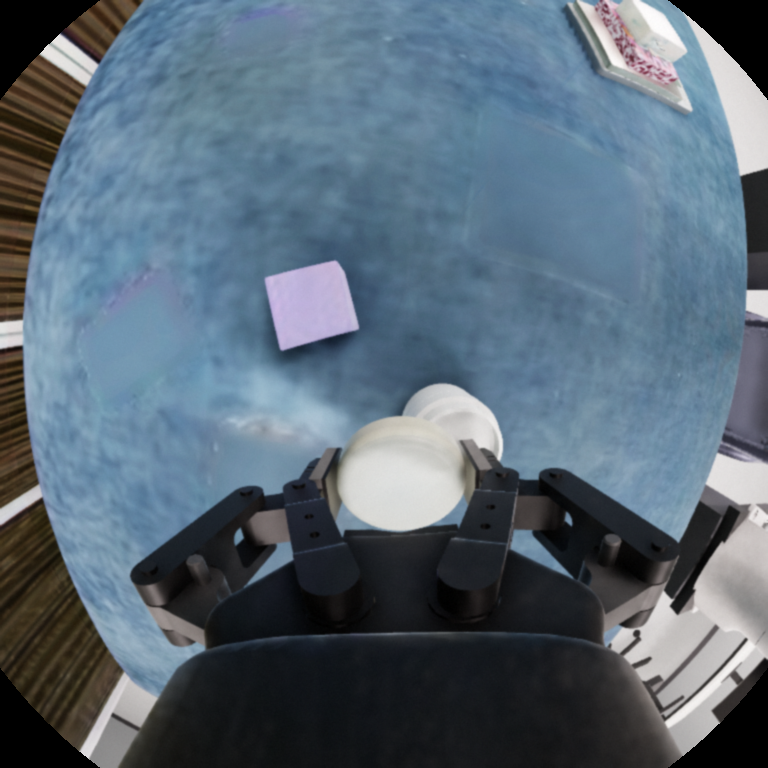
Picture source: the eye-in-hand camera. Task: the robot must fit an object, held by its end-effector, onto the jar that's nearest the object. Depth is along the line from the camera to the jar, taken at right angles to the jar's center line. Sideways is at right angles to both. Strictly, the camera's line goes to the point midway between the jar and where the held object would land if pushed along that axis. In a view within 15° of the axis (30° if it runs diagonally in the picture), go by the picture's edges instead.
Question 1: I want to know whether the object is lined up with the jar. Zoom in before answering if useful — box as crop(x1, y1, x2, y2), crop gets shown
crop(160, 250, 550, 640)
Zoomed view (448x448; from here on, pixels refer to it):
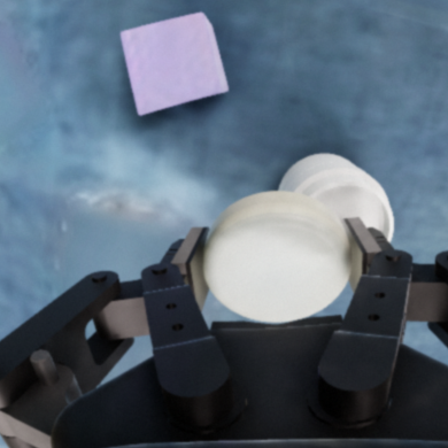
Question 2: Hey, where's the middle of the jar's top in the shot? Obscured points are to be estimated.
(343, 232)
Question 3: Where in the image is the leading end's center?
(276, 253)
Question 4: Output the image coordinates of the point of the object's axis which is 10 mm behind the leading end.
(277, 269)
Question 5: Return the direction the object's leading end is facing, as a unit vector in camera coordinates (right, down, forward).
[0.02, -0.38, 0.93]
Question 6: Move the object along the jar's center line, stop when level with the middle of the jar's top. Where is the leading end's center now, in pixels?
(275, 244)
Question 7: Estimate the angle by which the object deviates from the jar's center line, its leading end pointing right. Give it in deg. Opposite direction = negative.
7
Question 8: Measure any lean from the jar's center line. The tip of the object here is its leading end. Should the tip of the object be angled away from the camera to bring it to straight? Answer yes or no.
yes
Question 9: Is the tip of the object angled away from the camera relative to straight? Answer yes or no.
no
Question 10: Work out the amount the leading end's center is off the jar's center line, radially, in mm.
28
